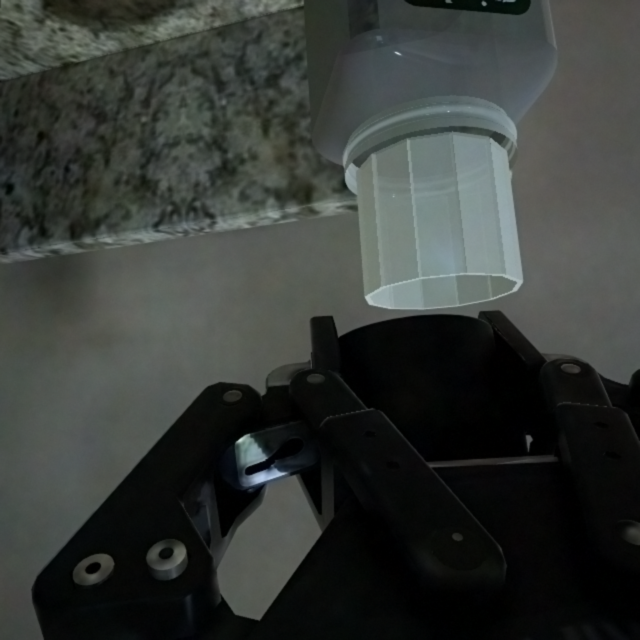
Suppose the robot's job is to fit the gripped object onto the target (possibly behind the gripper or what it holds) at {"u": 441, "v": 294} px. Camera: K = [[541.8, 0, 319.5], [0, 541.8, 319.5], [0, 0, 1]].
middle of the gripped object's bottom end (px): [409, 340]
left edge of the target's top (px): [364, 301]
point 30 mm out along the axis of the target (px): [452, 407]
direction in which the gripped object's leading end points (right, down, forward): [-0.08, -0.95, 0.32]
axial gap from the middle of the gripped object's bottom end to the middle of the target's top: 9.8 mm
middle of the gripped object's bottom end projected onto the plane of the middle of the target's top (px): [406, 307]
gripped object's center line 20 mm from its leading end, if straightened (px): [414, 409]
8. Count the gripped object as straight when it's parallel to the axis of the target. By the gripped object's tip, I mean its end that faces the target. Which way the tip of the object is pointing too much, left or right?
It points too much to the left.
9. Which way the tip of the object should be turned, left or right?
It should be turned to the right.
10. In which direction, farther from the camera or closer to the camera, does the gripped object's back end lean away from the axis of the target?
closer
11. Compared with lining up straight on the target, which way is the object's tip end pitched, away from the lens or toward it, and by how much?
Away from the lens, 8°
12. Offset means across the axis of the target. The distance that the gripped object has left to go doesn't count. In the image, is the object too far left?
Yes
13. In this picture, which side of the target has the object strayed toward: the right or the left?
It has strayed toward the left.
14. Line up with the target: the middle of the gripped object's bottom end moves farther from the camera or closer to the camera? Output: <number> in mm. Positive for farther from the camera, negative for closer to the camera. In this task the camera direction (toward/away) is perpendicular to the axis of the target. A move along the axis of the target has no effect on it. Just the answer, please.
-13.8
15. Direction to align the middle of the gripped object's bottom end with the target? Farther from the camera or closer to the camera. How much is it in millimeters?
13.8 mm closer
